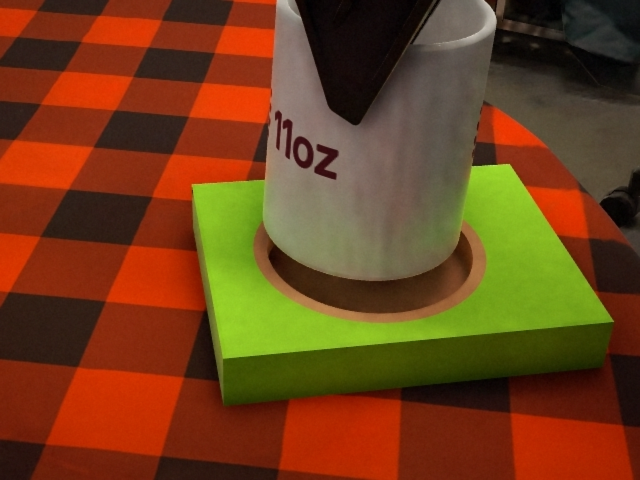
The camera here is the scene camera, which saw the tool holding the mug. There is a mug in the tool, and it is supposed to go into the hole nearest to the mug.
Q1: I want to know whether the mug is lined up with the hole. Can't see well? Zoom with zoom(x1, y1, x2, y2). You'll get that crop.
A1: zoom(150, 0, 520, 370)
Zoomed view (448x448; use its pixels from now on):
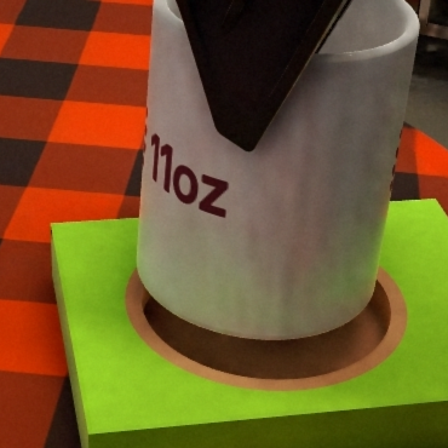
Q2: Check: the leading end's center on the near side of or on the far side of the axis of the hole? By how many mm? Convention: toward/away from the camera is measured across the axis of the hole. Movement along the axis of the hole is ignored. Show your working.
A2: Leading end at (254, 274), hole at (266, 300)
Gap along the axis ≈ 2.1 mm
Pushed straight in, it lands at (254, 279)
Its miss has a component of 19.4 px to the far side
Scale that way ≈ 1.65 px/mm
Offset = 19.4 / 1.65 = 11.8 mm
=> far side, 11.8 mm
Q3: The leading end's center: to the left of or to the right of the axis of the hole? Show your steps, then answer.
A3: Leading end at (254, 274), hole at (266, 300)
Gap along the axis ≈ 2.1 mm
Pushed straight in, it lands at (254, 279)
Its miss has a component of 13.1 px left
Scale that way ≈ 2.94 px/mm
Offset = 13.1 / 2.94 = 4.5 mm
=> left
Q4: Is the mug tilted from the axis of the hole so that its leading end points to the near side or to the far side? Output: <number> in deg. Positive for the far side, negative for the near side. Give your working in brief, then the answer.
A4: If it were straight, the mug would be seen about 56° from end-on
It's seen about 58° from end-on
Its back end leans 58 - 56 = 2° to the far side, so its leading end points to the near side
=> -2
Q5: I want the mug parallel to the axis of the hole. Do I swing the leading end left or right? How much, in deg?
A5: right, 2 deg
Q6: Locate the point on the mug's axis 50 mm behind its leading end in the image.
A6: (269, 143)
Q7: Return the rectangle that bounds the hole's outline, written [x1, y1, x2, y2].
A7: [141, 233, 390, 379]
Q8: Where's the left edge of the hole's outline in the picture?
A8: (139, 290)
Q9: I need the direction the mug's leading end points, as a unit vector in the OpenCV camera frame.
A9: [-0.07, 0.84, 0.54]
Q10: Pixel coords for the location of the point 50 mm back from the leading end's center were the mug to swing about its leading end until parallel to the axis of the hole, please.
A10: (264, 145)
